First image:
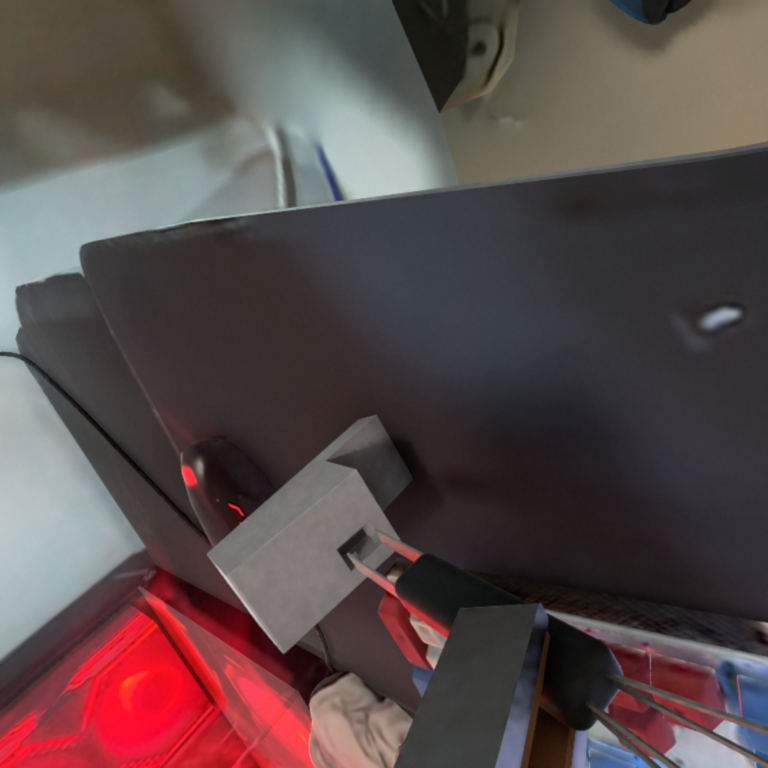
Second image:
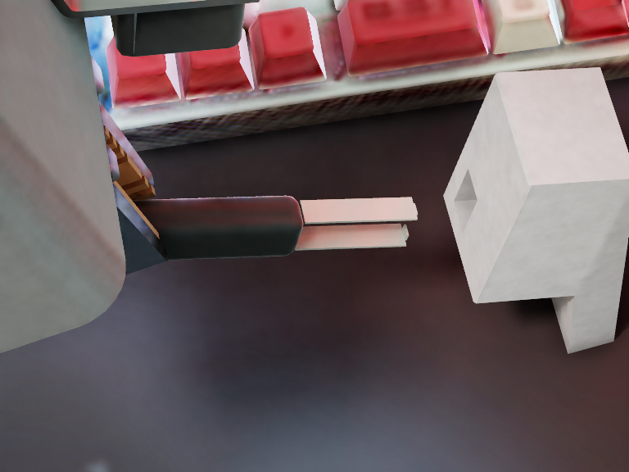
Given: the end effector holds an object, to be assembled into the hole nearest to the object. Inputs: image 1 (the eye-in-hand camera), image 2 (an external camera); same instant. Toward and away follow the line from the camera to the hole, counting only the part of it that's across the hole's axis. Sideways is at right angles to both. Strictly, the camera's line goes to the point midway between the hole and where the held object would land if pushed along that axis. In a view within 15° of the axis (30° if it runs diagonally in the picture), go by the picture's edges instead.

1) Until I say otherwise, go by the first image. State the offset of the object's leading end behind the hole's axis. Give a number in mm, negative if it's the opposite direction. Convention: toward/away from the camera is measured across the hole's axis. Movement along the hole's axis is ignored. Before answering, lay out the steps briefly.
The first image: leading end at x=365, y=548, hole at x=360, y=545
The second image: leading end at x=410, y=221, hole at x=465, y=200
Let g be the gap along the axis, d the offset away from the first image's camera, and s the offset downward in the first image
s ≈ -0.2 mm
In the first image it looks 1.6 mm out along the axis: 0.5 g + 0.86 d = 1.6
In the second image it looks 12.5 mm out along the axis: 0.94 g + 0.29 d - 0.18 s = 12.5
Solving: g = 15.5 mm, d = -7.1 mm
Answer: -7.1
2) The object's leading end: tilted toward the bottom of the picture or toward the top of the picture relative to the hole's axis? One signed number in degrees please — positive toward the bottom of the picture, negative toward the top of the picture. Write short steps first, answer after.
Leading end at x=365, y=548
50 mm back along its center line: x=475, y=615
If it were straight, that would be at x=478, y=606
The difference has a component of 9.6 px toward the bottom of the picture
At about 5.14 px/mm, that's 9.6 / 5.14 = 1.9 mm
Its tail end leans asin(1.9 / 50) = 2° that way, so its leading end points toward the top of the picture
Answer: -2
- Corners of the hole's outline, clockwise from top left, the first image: x=336, y=549, x=369, y=520, x=383, y=542, x=351, y=571
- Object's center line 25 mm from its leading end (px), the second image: x=304, y=225
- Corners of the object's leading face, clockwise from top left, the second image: x=413, y=196, x=419, y=218, x=407, y=246, x=402, y=224
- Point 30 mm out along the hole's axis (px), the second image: x=339, y=209
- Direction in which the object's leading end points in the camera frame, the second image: [0.96, -0.03, 0.29]
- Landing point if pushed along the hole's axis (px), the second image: x=475, y=217
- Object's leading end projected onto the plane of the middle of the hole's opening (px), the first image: x=342, y=536
